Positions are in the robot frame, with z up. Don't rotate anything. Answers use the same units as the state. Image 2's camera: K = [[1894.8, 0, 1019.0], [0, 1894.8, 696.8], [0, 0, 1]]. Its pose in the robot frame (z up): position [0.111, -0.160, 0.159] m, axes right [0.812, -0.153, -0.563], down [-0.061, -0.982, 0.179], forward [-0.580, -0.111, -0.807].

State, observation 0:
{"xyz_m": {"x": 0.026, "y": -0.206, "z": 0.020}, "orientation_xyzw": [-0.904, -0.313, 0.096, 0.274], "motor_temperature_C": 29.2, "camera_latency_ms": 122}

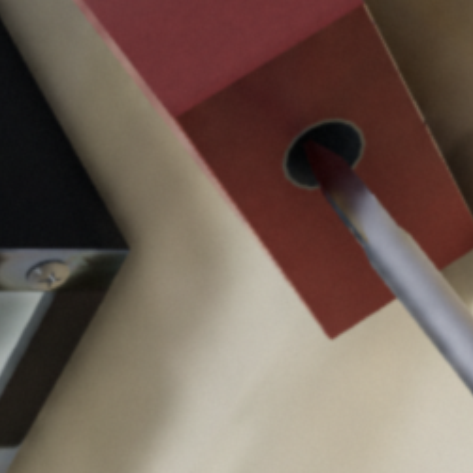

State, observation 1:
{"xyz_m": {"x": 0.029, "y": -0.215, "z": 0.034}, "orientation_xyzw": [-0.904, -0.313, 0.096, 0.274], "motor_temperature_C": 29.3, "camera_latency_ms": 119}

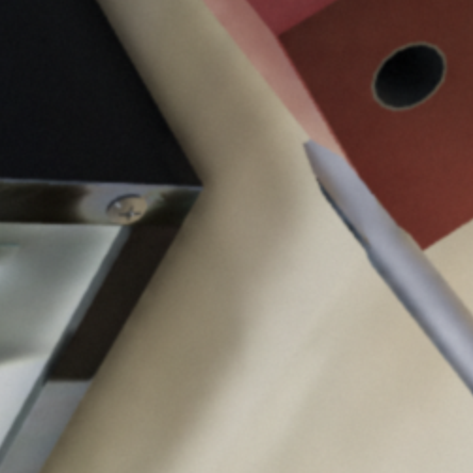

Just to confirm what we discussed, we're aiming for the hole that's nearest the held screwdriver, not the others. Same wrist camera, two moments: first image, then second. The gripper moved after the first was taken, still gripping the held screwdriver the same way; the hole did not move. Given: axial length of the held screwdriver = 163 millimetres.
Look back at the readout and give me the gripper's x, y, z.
{"x": 0.029, "y": -0.215, "z": 0.034}
